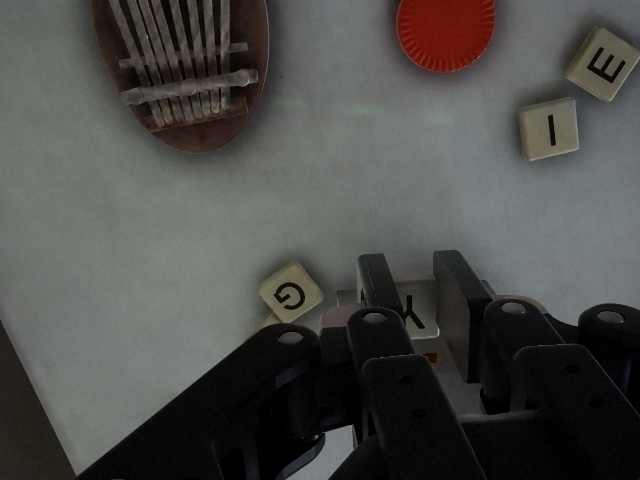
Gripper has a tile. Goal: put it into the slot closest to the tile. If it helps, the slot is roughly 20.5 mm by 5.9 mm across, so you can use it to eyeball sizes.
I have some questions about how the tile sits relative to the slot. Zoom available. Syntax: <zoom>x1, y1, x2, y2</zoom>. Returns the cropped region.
<zoom>330, 230, 480, 380</zoom>
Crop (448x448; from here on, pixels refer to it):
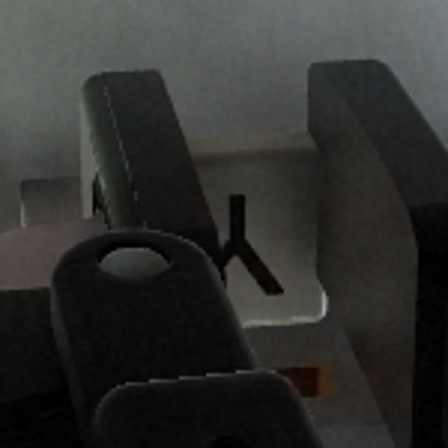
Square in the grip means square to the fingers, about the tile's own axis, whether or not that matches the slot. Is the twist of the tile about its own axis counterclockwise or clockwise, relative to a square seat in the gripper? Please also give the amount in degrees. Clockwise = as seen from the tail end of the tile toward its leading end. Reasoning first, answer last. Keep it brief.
Across its leading end, its midline runs from (132, 326) to (323, 313)
Square in the fingers, that would run from (132, 326) to (323, 314)
So it's rolled about 1° counterclockwise
Final answer: 1 degree counterclockwise
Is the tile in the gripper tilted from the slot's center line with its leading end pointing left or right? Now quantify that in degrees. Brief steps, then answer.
Leading end at (228, 320)
10 mm back along its center line: (229, 230)
If it were straight, that would be at (226, 229)
The difference has a component of 2.3 px right
At about 10.38 px/mm, that's 2.3 / 10.38 = 0.2 mm
Its tail end leans asin(0.2 / 10) = 1° that way, so its leading end points left
Final answer: 1 degree left
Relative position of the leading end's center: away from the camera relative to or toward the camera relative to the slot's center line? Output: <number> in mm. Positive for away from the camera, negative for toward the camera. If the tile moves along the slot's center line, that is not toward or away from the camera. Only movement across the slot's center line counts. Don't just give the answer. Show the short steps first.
Leading end at (228, 320), slot at (225, 387)
Gap along the axis ≈ 9.2 mm
Pushed straight in, it lands at (229, 401)
Its miss has a component of 13.7 px toward the camera
Scale that way ≈ 5.14 px/mm
Offset = 13.7 / 5.14 = 2.7 mm
Final answer: -2.7
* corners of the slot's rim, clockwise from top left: (122, 380), (318, 365), (331, 395), (129, 410)
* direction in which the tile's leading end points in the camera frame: [0.04, 0.93, 0.36]
